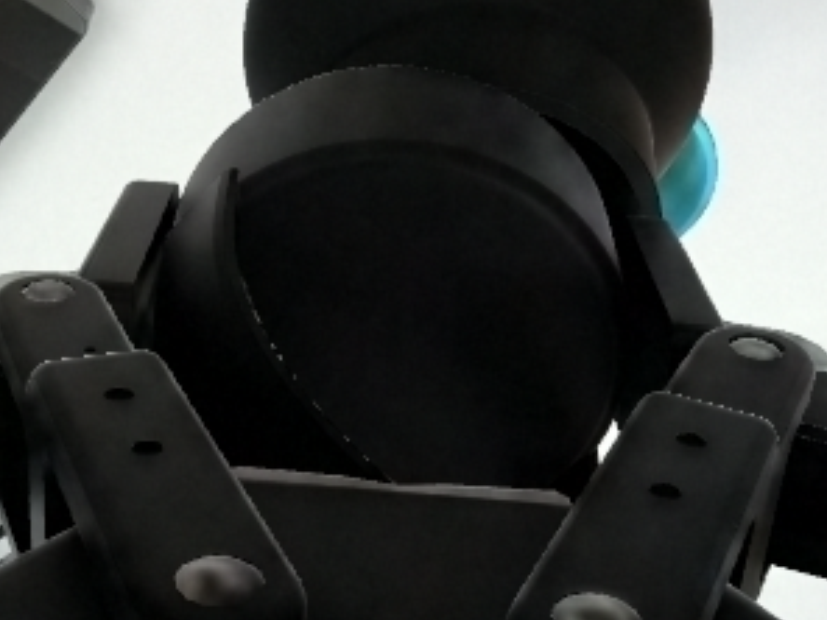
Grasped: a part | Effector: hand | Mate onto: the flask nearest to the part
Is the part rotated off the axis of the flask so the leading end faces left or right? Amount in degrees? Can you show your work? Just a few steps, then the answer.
Leading end at (389, 267)
30 mm back along its center line: (386, 398)
If it were straight, that would be at (377, 439)
The difference has a component of 8.6 px right
At about 8.3 px/mm, that's 8.6 / 8.3 = 1.0 mm
Its rear end leans asin(1.0 / 30) = 2° that way, so its leading end points left
=> Left, 2°

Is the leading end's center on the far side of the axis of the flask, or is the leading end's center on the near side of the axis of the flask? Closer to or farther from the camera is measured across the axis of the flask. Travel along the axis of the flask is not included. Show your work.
Leading end at (389, 267), flask at (472, 235)
Gap along the axis ≈ 7.9 mm
Pushed straight on, it lands at (391, 228)
Its miss has a component of 4.8 px to the near side
Scale that way ≈ 5.19 px/mm
Offset = 4.8 / 5.19 = 0.9 mm
=> Near side

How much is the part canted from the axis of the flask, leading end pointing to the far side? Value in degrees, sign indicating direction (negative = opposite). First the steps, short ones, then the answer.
If it were straight, the part would be seen about 45° from end-on
It's seen about 31° from end-on
Its rear end leans 45 - 31 = 14° to the near side, so its leading end points to the far side
=> +14

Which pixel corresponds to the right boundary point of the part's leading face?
(610, 271)
